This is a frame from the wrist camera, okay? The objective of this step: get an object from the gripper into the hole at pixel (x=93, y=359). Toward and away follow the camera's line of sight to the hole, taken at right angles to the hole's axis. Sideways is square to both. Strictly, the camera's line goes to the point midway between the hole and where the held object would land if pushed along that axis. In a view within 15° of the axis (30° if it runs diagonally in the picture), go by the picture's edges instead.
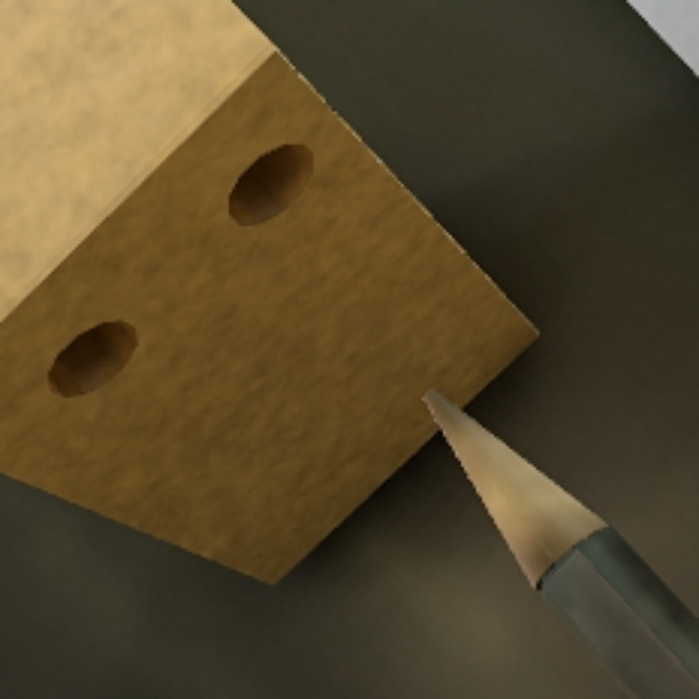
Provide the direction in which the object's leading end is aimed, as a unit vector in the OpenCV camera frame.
[-0.61, -0.70, 0.37]

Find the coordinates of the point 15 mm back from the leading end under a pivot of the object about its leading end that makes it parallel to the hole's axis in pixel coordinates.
(560, 540)

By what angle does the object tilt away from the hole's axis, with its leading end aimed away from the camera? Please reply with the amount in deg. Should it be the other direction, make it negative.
-6

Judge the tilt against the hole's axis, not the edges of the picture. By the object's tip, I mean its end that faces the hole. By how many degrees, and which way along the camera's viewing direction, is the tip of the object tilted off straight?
6° toward the camera

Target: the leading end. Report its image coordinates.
(427, 393)

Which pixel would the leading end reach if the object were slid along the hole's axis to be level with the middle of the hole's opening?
(277, 225)

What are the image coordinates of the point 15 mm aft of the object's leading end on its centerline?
(564, 545)

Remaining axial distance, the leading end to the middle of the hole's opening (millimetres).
19.3 mm

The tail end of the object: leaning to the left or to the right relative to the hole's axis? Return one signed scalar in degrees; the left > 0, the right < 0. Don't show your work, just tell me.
0
